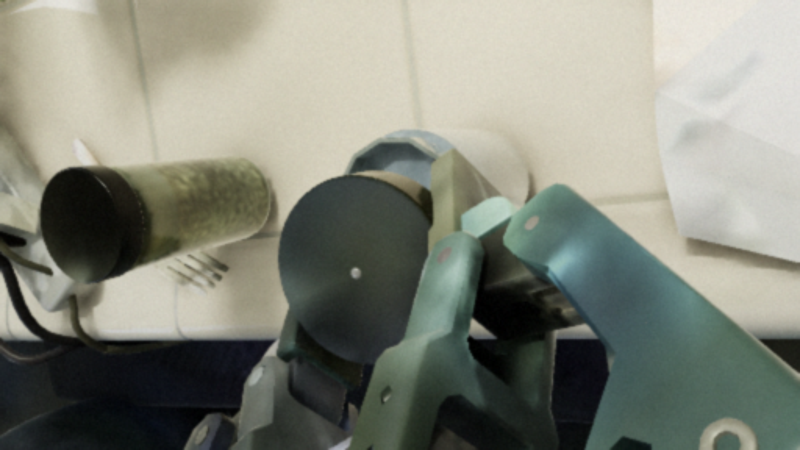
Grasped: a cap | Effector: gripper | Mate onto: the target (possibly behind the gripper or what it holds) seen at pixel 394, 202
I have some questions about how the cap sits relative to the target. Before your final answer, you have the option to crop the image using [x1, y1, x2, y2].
[230, 80, 570, 420]
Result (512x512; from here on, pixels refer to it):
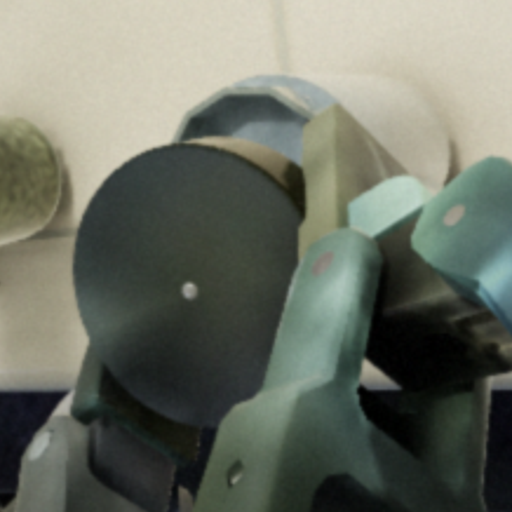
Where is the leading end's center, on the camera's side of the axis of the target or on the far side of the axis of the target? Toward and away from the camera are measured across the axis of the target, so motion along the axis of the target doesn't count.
Camera's side
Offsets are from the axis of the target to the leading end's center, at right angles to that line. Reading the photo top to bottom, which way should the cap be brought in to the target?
Toward the top
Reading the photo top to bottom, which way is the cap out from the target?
Toward the bottom
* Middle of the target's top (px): (247,184)
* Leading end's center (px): (227,272)
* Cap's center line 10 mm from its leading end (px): (197,287)
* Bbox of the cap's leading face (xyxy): [113, 136, 357, 402]
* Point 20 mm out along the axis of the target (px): (198,196)
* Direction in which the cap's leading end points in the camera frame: [0.42, -0.17, 0.89]
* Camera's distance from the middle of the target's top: 17.3 cm
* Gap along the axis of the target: 29 mm
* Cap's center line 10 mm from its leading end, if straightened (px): (197,285)
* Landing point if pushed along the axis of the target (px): (294,243)
